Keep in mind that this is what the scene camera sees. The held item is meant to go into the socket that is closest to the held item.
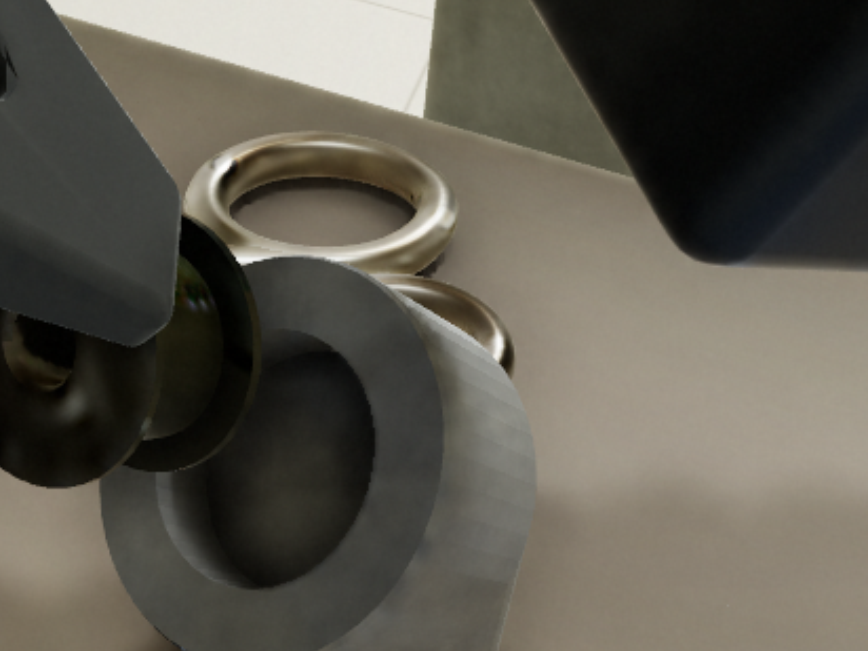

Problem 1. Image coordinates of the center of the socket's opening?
(260, 457)

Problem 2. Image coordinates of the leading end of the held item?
(154, 340)

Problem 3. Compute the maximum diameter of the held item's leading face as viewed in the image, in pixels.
266 px

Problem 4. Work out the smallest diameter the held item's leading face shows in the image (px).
203 px

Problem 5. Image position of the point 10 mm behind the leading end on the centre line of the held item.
(57, 343)

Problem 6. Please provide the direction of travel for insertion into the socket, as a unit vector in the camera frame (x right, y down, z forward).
[0.40, 0.13, 0.91]

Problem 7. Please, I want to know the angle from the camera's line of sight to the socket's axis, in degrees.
38°

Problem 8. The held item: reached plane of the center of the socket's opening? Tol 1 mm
No

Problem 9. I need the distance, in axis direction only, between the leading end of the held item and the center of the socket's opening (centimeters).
1.11 cm

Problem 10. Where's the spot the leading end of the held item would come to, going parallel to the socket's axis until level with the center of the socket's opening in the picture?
(242, 375)

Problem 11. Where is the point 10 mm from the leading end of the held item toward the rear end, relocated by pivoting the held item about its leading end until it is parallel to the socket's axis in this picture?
(58, 302)

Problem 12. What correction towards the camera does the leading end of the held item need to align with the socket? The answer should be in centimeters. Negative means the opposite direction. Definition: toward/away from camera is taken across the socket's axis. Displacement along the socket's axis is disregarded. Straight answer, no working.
0.47

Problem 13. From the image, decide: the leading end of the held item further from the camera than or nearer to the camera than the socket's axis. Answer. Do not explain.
Further

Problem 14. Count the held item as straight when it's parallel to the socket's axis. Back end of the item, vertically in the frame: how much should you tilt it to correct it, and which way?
16°, up

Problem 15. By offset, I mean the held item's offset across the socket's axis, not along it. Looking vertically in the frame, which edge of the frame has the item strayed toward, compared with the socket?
The top edge

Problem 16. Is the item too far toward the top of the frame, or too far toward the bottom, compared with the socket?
Too far toward the top
